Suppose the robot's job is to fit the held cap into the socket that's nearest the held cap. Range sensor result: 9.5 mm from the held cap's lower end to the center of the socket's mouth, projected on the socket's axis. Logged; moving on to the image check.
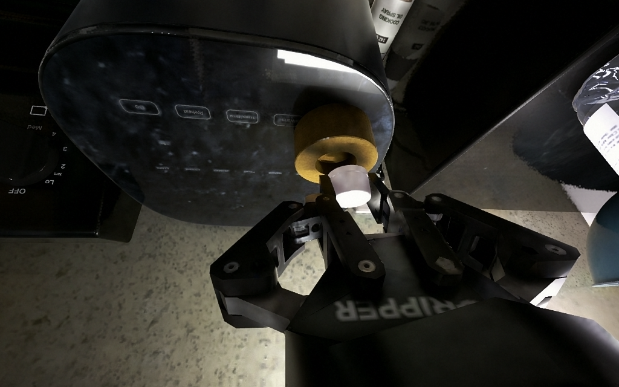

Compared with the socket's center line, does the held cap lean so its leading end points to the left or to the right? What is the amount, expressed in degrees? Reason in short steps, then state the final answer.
Leading end at (347, 175)
10 mm back along its center line: (349, 187)
If it were straight, that would be at (349, 187)
The difference has a component of 0.1 px to the left
At about 1.42 px/mm, that's 0.1 / 1.42 = 0.1 mm
Its back end leans asin(0.1 / 10) = 1° that way, so its leading end points to the right
Answer: 1° right

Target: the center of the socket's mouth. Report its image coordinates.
(335, 164)

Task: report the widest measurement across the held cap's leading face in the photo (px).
40

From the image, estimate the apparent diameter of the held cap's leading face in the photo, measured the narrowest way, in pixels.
19

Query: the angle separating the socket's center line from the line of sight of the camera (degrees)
56

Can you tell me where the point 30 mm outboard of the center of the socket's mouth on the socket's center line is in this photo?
(340, 200)

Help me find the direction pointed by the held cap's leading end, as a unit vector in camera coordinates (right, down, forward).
[-0.05, -0.90, 0.44]

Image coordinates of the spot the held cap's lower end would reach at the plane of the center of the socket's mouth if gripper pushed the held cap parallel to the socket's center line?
(345, 164)
